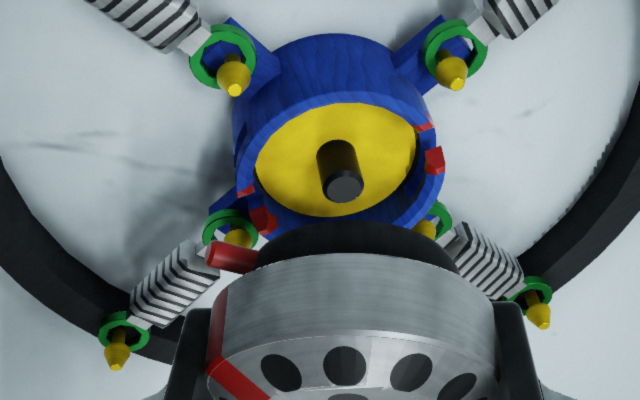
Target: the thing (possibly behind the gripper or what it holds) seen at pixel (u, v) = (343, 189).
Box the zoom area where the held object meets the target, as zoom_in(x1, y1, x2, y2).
zoom_in(190, 10, 580, 400)
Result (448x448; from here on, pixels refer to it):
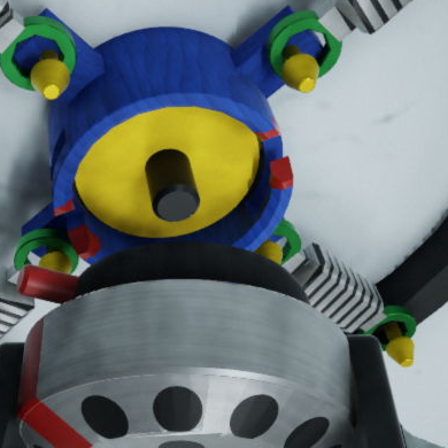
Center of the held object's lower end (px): (186,301)
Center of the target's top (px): (176,206)
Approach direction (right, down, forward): [-0.13, -0.64, 0.76]
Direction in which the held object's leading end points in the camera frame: [0.03, -0.83, 0.55]
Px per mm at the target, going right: 4.1
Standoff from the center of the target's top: 41 mm
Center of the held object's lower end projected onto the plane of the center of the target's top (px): (159,179)
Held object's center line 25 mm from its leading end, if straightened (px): (207,398)

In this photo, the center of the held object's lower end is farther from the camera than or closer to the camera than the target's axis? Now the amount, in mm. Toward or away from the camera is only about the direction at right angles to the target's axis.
Closer, 9 mm

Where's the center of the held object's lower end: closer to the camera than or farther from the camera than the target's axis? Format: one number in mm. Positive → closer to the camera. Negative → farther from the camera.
+9

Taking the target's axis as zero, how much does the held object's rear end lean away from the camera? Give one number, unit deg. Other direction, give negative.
+14

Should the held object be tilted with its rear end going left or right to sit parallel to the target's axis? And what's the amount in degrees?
Right, 11°

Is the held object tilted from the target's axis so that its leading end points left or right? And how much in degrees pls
Right, 11°

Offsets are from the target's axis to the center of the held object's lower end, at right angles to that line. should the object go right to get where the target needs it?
yes
